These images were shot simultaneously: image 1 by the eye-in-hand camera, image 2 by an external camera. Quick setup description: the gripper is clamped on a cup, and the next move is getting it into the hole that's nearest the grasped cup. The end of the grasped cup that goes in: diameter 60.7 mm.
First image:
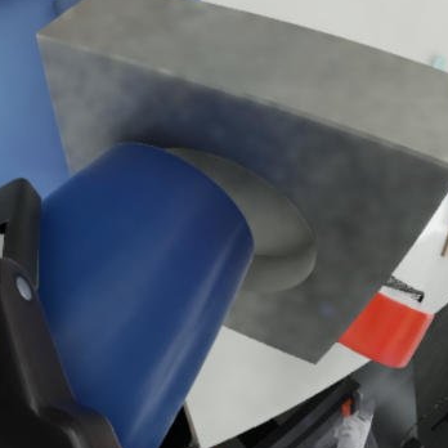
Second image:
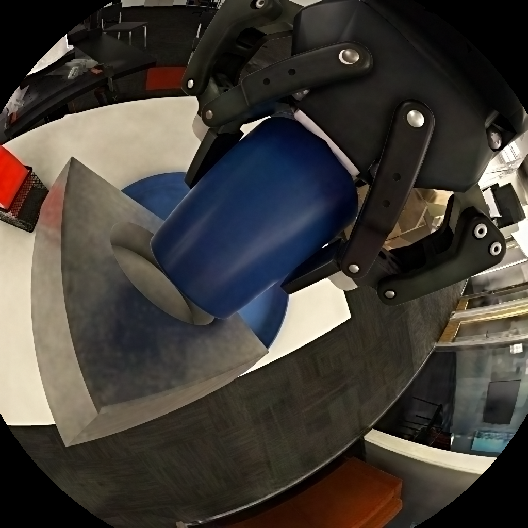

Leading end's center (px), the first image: [173, 211]
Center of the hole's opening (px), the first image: [214, 229]
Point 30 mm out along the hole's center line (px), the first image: [168, 307]
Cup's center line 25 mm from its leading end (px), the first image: [126, 271]
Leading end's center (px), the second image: [189, 278]
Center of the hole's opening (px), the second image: [166, 269]
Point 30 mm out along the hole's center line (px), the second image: [209, 224]
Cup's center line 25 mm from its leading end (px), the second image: [224, 245]
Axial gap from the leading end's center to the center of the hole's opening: 2.5 mm
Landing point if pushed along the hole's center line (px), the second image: [186, 281]
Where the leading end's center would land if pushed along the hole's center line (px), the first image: [177, 205]
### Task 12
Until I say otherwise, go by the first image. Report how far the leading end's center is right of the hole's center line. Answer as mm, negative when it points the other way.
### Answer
-13.9
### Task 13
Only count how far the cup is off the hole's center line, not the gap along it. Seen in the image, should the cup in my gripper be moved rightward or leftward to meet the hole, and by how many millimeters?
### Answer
Rightward, 13.9 mm
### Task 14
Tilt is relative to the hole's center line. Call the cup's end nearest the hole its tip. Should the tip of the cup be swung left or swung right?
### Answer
It should be swung left.
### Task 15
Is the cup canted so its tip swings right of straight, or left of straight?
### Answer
Right
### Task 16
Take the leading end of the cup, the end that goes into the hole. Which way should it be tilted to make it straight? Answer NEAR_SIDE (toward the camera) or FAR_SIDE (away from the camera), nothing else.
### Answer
FAR_SIDE
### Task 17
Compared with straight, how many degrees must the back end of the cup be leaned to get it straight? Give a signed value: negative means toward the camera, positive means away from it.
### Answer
-3°
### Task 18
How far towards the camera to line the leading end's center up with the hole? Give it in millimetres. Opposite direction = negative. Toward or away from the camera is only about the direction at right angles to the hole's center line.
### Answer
-1.0
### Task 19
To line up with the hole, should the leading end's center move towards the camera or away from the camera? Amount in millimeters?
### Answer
1.0 mm away
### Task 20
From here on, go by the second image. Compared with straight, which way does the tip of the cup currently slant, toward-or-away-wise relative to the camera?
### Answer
Toward the camera
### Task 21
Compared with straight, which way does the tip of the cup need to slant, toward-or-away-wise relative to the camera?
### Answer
Away from the camera
